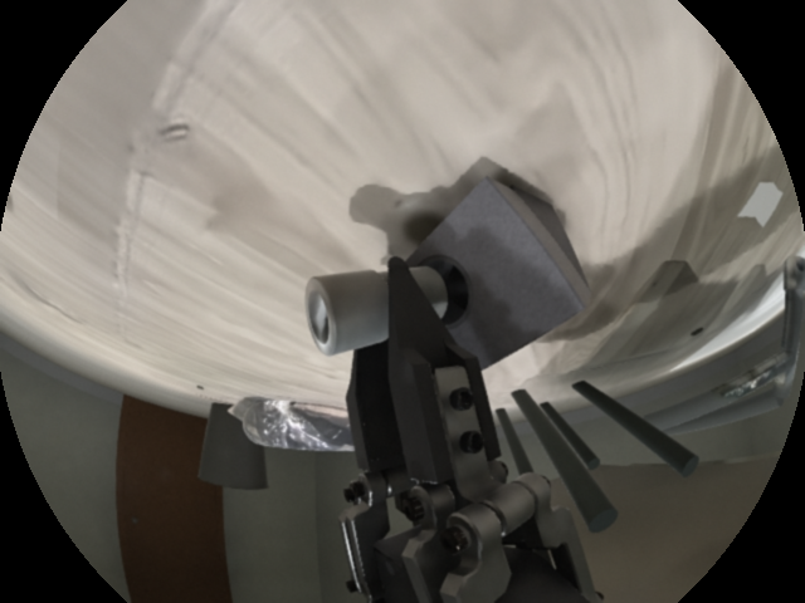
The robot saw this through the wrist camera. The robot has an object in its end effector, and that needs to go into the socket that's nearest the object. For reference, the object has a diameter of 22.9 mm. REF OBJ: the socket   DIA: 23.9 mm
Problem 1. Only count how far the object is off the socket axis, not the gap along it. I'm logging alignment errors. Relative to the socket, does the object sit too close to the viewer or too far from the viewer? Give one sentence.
It sits too far from the viewer.
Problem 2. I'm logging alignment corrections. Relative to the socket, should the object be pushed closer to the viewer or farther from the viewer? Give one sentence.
It should be pushed closer to the viewer.
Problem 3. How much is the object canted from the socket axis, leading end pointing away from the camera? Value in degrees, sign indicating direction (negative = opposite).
-11
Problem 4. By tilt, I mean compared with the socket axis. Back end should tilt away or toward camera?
toward
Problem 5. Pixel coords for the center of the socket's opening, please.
(439, 293)
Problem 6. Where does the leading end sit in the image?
(427, 294)
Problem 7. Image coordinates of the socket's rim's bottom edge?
(447, 325)
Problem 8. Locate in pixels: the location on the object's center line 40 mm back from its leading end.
(323, 316)
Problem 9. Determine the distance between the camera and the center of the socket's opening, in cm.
10.2 cm
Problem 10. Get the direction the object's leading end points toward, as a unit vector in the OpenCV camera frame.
[0.79, -0.16, 0.59]
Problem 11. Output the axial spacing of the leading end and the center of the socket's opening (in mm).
3 mm
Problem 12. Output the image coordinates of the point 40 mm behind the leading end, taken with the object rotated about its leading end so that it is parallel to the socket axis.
(336, 317)
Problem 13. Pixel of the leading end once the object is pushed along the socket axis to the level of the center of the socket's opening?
(431, 293)
